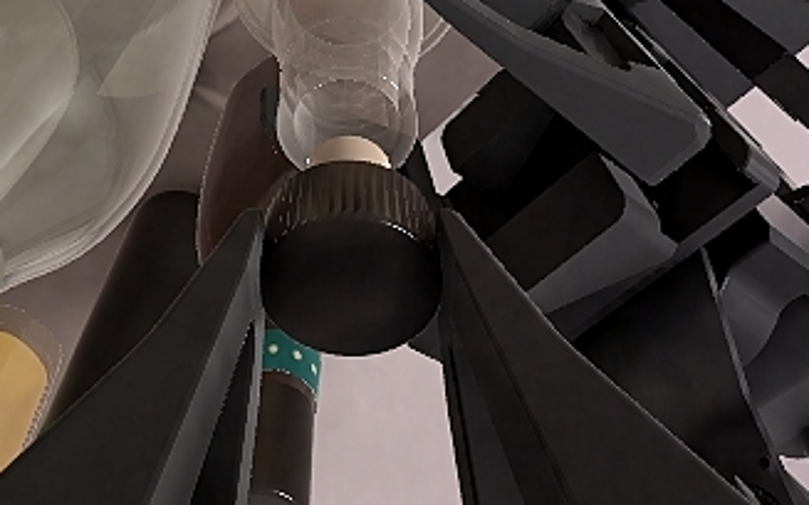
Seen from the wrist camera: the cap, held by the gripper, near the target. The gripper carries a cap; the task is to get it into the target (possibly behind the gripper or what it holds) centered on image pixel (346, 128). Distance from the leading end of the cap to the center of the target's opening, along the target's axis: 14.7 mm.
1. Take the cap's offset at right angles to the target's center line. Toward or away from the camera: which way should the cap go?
Away from the camera

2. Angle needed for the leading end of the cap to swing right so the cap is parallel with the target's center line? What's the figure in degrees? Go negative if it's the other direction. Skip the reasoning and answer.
0

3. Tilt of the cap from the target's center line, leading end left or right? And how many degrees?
0 deg

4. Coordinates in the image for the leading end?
[348, 166]

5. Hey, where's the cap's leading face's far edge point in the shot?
[348, 199]

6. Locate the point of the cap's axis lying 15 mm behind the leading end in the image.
[349, 227]

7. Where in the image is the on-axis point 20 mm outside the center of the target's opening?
[346, 195]

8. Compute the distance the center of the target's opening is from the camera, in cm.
14.0 cm

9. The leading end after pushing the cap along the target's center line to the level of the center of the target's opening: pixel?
[348, 120]

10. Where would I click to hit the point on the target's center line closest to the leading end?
[346, 175]

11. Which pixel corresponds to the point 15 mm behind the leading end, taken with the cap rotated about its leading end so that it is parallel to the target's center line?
[348, 226]

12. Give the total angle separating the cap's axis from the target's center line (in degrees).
1
